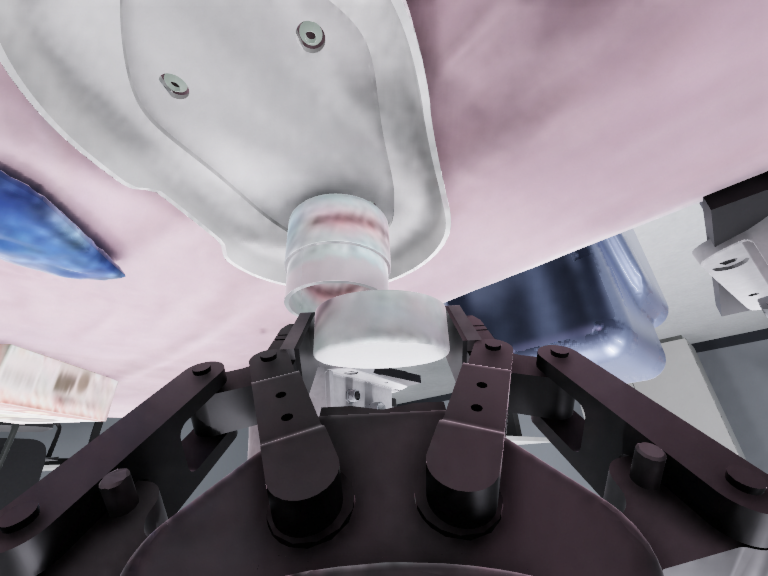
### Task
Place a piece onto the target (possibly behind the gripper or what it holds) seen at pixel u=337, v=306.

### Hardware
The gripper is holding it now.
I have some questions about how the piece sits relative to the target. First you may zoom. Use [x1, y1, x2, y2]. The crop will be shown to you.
[220, 120, 570, 470]
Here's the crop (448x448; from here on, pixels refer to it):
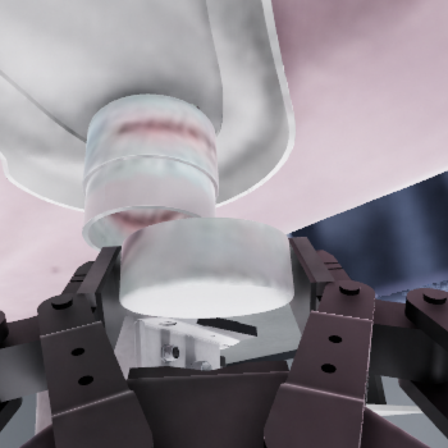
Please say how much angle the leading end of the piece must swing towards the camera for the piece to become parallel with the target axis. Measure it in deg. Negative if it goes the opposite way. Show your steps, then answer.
If it were straight, the piece would be seen about 67° from end-on
It's seen about 72° from end-on
Its rear end leans 72 - 67 = 5° away from the camera, so its leading end points towards the camera
Answer: -5
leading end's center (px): [205, 247]
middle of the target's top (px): [150, 238]
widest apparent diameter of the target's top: 134 px
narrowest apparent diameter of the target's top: 56 px
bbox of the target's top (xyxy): [83, 206, 216, 262]
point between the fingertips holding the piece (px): [206, 271]
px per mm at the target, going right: 3.0
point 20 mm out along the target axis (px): [149, 295]
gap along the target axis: 4.4 mm
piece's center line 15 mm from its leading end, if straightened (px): [207, 290]
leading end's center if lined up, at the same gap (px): [150, 250]
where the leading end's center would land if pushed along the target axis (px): [205, 235]
